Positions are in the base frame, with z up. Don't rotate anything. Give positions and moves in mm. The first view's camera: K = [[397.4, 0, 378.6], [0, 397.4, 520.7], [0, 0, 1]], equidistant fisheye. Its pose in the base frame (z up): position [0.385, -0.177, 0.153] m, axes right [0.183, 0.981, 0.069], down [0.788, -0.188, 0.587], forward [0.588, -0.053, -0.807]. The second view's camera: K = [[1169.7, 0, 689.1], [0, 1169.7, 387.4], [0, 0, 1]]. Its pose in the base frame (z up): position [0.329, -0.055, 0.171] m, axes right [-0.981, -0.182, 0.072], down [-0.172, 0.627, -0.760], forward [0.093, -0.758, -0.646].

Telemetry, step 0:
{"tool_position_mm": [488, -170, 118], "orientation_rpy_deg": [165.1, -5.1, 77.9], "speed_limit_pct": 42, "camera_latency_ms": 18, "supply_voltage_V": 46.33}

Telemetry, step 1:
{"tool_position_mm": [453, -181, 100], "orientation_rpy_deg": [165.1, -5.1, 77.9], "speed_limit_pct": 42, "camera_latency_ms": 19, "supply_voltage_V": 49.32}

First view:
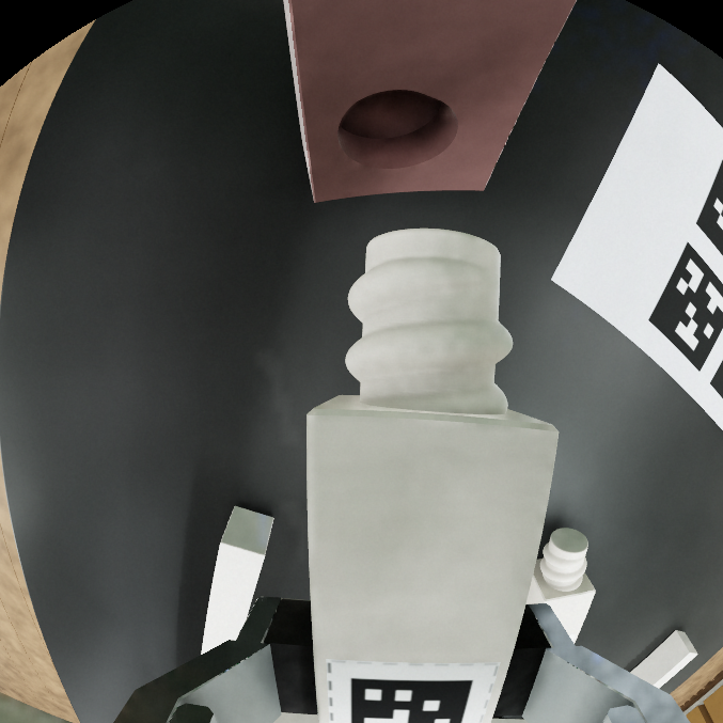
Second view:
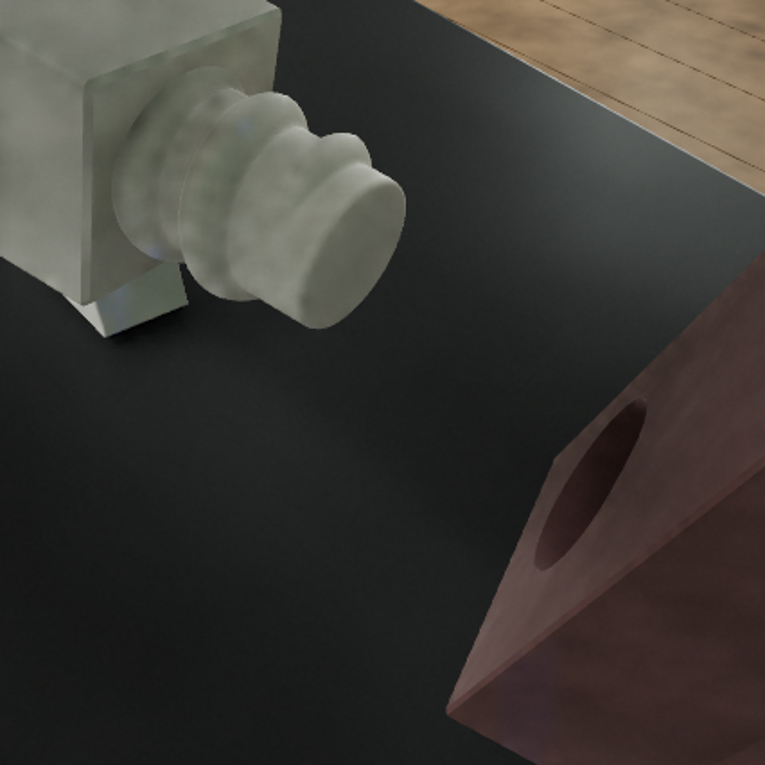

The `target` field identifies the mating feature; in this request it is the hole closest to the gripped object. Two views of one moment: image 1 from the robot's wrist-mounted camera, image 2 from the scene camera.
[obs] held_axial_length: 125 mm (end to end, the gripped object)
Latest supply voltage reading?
49.32 V
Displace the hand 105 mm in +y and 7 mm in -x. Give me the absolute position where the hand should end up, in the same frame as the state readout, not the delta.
[446, -76, 100]
